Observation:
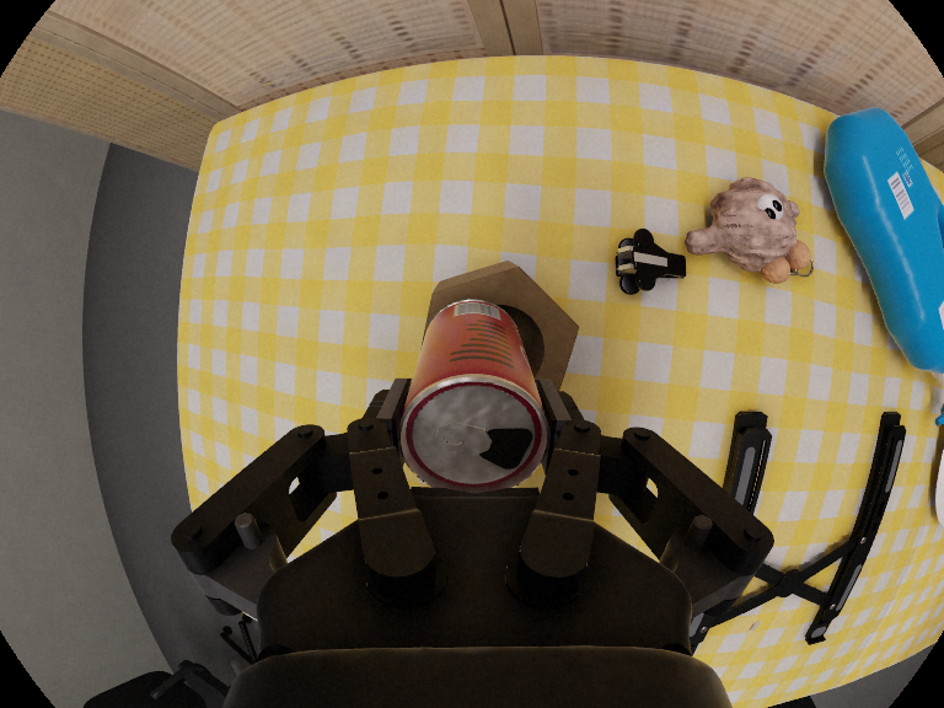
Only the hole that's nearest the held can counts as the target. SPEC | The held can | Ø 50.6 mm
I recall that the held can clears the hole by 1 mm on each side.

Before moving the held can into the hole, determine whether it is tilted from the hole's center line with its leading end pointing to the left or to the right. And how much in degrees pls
Right, 2 deg
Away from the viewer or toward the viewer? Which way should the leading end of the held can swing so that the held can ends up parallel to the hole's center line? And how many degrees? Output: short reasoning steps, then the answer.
If it were straight, the held can would be seen about 16° from end-on
It's seen about 23° from end-on
Its tail end leans 23 - 16 = 7° away from the viewer, so its leading end points toward the viewer
=> Away, 7 deg
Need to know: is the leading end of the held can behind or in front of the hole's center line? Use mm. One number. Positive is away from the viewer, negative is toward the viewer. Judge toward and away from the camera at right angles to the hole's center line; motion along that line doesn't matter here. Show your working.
Leading end at [472, 344], hole at [497, 351]
Gap along the axis ≈ 6.2 mm
Pushed straight in, it lands at [472, 341]
Its miss has a component of 14.3 px toward the viewer
Scale that way ≈ 1.75 px/mm
Offset = 14.3 / 1.75 = 8.2 mm
=> -8.2
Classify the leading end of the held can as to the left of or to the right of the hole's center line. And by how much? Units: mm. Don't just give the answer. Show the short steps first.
Leading end at [472, 344], hole at [497, 351]
Gap along the axis ≈ 6.2 mm
Pushed straight in, it lands at [472, 341]
Its miss has a component of 23.3 px to the left
Scale that way ≈ 1.82 px/mm
Offset = 23.3 / 1.82 = 12.8 mm
=> Left, 12.8 mm
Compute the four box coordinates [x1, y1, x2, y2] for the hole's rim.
[449, 304, 544, 395]
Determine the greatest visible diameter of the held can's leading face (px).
94 px
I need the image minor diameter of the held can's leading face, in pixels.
87 px
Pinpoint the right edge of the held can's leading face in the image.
[519, 337]
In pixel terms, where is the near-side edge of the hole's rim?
[490, 305]
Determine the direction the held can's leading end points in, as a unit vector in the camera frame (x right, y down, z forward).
[0.00, -0.41, 0.91]
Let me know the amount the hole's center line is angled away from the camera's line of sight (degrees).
18 deg
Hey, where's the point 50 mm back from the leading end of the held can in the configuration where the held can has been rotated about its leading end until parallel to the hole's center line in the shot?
[474, 378]
